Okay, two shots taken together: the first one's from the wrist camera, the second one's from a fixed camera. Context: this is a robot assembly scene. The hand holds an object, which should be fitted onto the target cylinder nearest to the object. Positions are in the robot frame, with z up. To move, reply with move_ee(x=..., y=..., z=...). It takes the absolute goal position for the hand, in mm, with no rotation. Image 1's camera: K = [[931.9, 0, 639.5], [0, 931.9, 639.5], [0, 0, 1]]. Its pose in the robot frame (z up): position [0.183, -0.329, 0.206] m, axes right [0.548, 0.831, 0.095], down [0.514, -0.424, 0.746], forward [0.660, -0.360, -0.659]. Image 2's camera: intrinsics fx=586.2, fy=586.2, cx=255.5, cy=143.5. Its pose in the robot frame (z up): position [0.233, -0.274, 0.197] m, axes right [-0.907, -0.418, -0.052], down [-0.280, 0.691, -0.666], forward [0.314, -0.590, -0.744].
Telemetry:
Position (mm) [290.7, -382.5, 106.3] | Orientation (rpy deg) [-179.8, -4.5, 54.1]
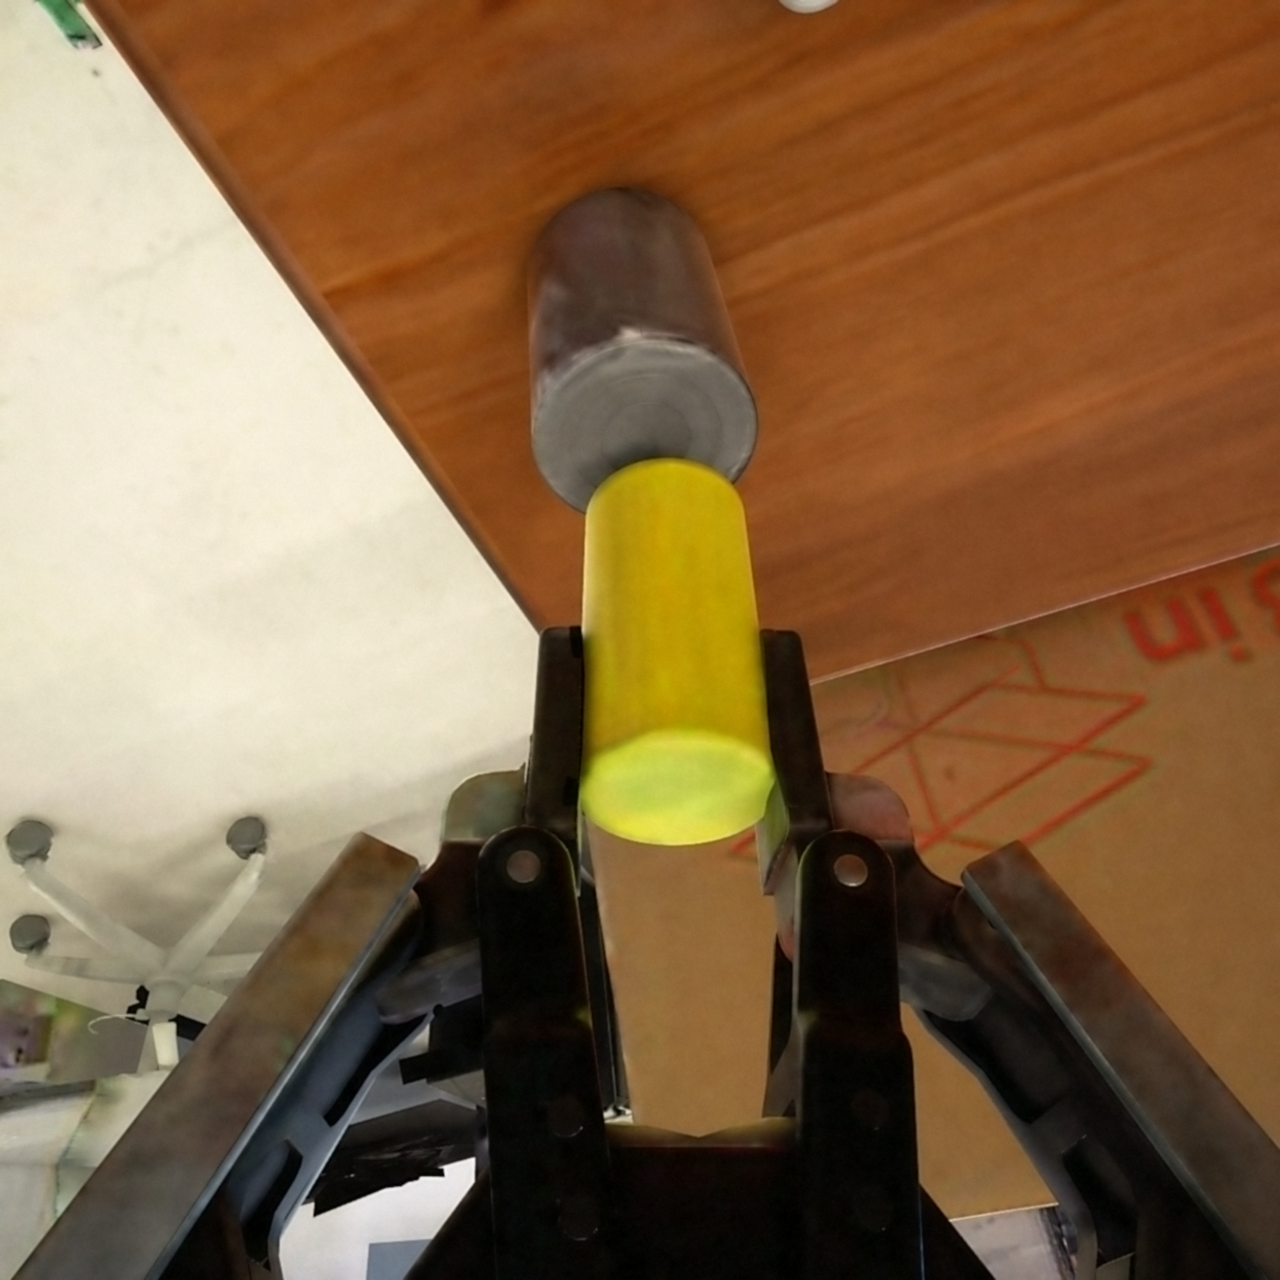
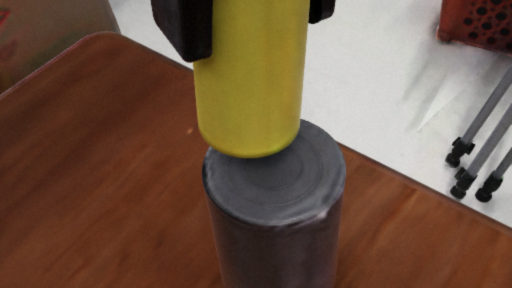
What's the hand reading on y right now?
-382.5
